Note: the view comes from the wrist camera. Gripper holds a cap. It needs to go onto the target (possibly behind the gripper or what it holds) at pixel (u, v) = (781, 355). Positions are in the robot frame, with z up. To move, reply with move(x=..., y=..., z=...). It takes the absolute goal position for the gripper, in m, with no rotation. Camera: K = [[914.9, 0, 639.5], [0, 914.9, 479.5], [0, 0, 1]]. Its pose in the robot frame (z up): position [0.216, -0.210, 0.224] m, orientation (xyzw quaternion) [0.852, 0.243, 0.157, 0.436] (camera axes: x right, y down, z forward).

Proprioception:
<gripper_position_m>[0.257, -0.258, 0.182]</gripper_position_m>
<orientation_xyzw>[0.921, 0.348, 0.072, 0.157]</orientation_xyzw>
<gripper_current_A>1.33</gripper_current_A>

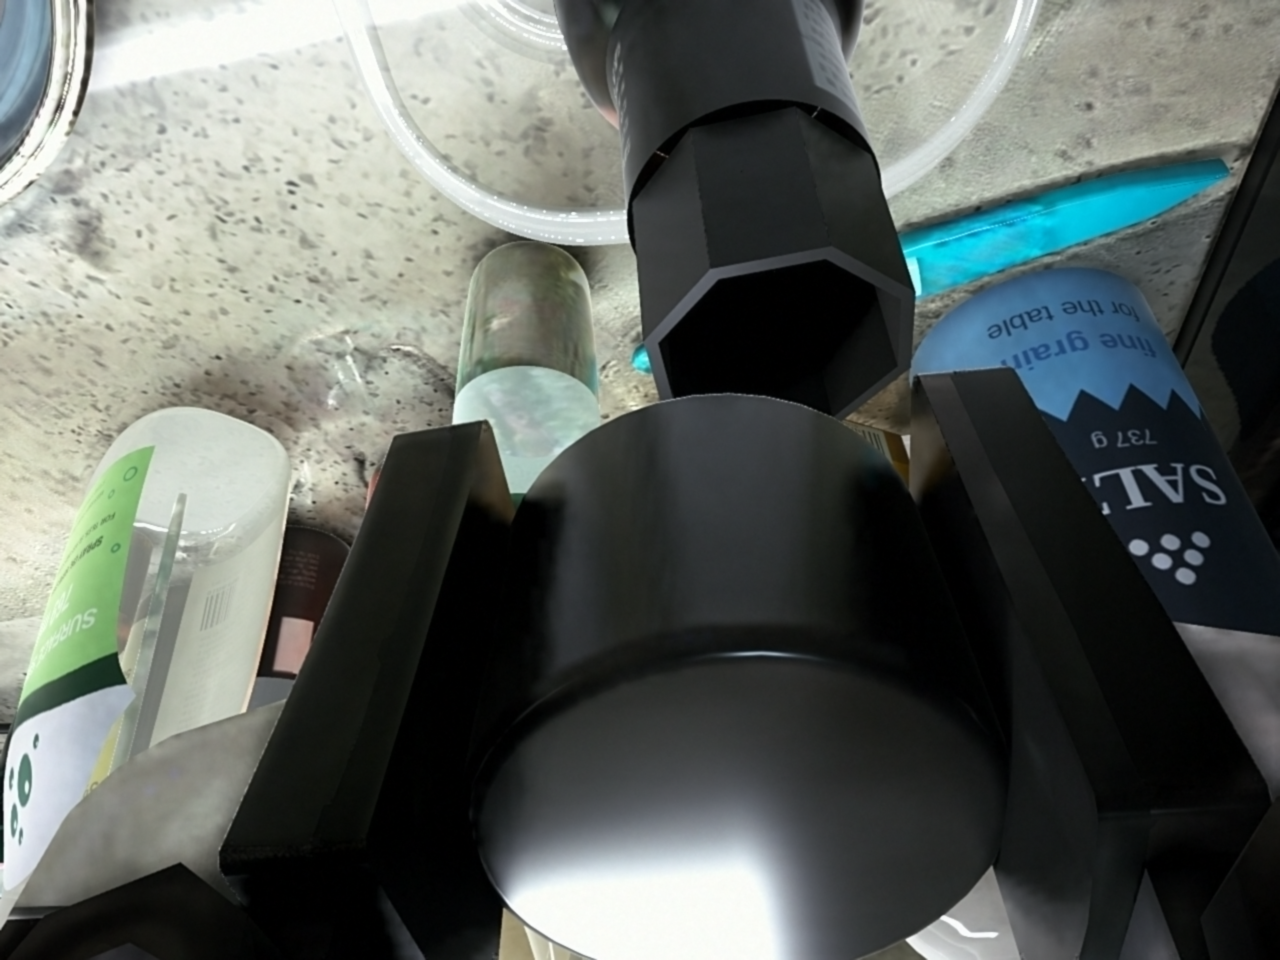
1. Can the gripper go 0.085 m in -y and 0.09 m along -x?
move(x=0.167, y=-0.343, z=0.182)
